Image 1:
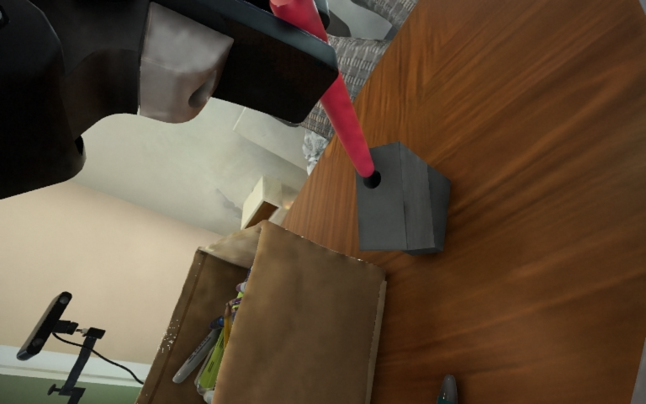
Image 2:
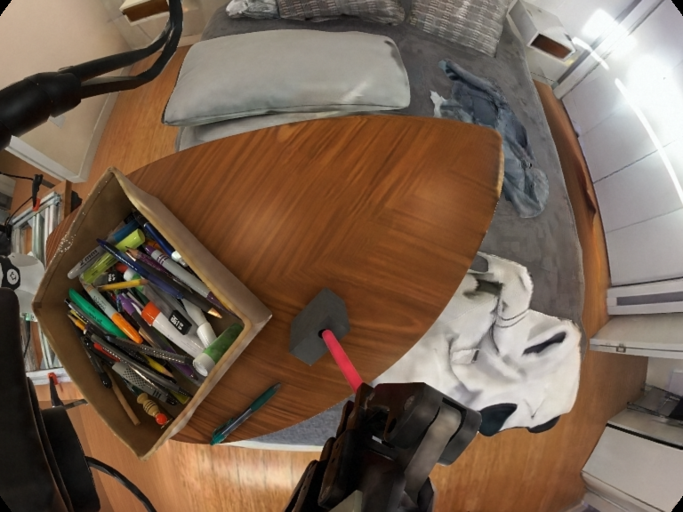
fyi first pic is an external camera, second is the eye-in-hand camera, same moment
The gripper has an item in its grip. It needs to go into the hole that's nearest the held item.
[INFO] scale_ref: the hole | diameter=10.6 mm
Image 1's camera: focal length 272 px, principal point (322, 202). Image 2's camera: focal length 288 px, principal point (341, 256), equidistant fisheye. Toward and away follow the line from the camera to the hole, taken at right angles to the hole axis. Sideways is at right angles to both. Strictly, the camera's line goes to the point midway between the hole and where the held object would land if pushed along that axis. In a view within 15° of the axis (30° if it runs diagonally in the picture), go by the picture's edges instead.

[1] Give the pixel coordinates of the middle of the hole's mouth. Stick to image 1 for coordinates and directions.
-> (371, 179)
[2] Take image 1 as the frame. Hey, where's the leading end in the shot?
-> (366, 171)
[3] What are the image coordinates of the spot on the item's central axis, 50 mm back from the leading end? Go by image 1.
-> (343, 119)
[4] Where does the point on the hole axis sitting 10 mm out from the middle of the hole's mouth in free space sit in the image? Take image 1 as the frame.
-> (363, 175)
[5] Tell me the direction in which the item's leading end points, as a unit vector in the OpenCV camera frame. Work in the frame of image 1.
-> [0.31, 0.27, 0.91]
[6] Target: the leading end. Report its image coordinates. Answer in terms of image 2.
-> (325, 332)
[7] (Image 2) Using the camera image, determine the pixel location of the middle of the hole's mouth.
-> (323, 333)
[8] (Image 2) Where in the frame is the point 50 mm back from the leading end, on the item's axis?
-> (350, 373)
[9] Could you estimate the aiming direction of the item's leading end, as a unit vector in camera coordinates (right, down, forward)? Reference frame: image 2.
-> [-0.40, -0.43, 0.81]
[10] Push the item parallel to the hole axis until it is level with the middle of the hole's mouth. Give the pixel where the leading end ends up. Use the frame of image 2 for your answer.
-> (325, 330)
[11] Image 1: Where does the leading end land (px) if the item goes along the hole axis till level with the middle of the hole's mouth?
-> (369, 172)
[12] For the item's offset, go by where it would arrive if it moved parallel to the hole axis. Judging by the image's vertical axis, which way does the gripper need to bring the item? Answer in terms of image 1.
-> Down
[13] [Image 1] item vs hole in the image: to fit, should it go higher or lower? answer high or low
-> low
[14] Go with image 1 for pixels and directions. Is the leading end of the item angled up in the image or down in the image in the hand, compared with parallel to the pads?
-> Up
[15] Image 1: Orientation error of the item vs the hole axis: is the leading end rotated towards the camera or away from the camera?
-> Away
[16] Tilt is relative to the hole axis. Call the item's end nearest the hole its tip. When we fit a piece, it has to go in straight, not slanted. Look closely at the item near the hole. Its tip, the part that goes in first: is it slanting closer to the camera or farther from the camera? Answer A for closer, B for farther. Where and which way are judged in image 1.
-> B
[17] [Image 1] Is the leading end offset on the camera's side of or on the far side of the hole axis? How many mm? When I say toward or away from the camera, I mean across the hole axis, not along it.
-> Far side, 3 mm
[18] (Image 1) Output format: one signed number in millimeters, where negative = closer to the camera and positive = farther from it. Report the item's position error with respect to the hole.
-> 3
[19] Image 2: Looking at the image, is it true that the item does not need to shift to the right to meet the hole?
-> Yes
